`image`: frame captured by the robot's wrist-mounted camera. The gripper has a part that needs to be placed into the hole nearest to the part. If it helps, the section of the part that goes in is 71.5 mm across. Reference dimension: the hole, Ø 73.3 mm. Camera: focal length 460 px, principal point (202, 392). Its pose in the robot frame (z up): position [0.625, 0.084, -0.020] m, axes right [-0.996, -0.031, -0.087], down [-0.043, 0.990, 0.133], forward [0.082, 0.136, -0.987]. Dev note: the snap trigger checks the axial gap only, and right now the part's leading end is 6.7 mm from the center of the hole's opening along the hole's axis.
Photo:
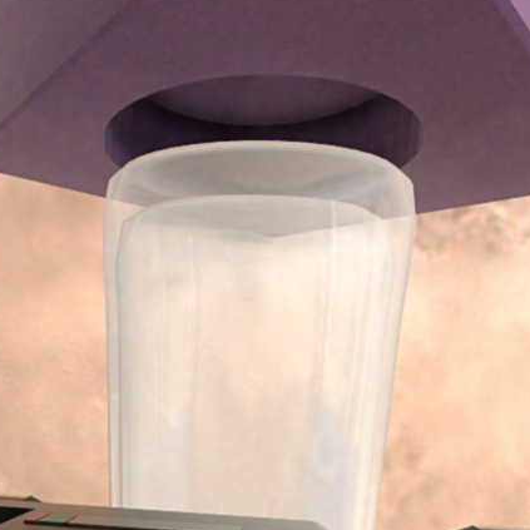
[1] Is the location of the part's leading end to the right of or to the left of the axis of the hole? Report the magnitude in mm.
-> Right, 0.1 mm

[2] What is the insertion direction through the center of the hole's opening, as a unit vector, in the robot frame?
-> [0.00, -1.00, 0.00]

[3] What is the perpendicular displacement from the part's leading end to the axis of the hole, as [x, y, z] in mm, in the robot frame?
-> [0.1, 0.0, -3.5]

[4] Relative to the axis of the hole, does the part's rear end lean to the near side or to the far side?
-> Far side

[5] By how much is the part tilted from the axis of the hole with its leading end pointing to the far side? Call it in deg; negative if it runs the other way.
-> -5

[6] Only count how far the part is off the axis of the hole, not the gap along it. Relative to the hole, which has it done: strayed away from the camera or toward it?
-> toward

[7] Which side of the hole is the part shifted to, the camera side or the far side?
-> The camera side, 3.5 mm.

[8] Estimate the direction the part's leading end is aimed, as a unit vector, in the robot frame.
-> [-0.01, -1.00, 0.08]

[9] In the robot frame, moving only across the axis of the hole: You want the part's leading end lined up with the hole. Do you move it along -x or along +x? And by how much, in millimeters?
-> +x, 0.1 mm

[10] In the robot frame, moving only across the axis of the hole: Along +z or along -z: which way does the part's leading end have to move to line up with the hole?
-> -z

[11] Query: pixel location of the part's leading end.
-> (256, 181)

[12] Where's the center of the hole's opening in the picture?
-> (257, 157)

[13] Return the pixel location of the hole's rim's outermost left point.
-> (109, 158)

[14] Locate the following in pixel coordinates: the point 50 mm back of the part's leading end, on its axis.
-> (245, 388)

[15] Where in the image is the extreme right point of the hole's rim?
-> (414, 156)

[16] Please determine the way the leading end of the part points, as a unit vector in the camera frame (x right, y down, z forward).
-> [0.03, -0.98, -0.22]

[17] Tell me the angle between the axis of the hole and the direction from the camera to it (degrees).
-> 71°

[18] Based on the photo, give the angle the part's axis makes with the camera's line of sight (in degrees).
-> 78°

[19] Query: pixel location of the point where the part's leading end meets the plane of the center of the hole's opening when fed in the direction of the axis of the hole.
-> (258, 152)

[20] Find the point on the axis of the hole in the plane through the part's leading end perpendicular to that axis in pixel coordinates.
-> (255, 186)

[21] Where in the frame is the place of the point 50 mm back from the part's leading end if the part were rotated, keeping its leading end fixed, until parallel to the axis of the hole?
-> (247, 390)
